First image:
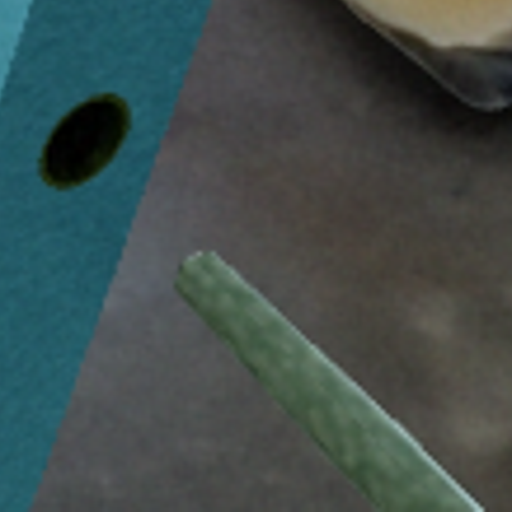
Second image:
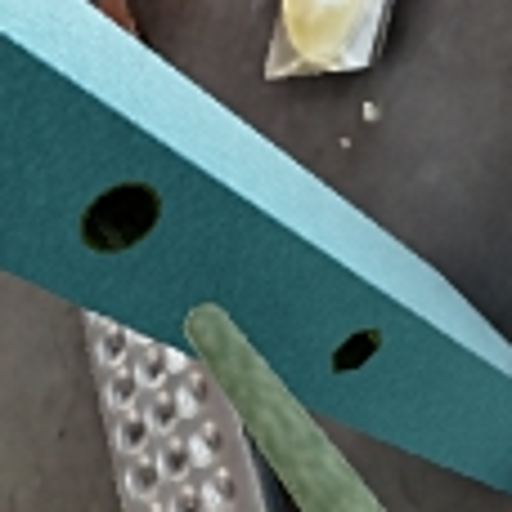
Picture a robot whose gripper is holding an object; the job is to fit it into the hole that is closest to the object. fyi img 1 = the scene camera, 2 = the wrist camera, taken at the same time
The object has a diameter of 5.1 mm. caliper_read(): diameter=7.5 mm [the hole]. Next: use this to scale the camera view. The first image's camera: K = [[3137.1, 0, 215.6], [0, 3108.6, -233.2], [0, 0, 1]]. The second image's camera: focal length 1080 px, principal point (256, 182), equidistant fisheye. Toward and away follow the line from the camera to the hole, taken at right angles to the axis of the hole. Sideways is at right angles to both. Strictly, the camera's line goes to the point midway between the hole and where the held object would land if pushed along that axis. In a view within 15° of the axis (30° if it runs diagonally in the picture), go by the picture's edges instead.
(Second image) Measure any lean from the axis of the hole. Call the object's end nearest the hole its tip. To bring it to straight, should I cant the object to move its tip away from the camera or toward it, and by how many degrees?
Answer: Tip away from the camera, 3°
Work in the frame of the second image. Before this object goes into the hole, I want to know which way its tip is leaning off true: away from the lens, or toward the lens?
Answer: Toward the lens
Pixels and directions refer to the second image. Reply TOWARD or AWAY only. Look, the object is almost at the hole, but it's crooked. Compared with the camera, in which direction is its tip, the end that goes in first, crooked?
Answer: TOWARD
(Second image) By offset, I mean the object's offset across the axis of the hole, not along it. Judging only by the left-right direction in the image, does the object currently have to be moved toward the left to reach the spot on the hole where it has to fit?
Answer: Yes
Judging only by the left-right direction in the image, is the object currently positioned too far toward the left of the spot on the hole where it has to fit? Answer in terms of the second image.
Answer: No
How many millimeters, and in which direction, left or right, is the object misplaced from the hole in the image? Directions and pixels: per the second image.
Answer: 0.7 mm, right
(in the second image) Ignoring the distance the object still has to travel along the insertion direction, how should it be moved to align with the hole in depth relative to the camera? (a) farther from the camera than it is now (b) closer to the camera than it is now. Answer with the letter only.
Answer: b
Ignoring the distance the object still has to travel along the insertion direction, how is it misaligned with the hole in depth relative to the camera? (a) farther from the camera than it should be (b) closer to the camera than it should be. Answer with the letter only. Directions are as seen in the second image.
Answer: a
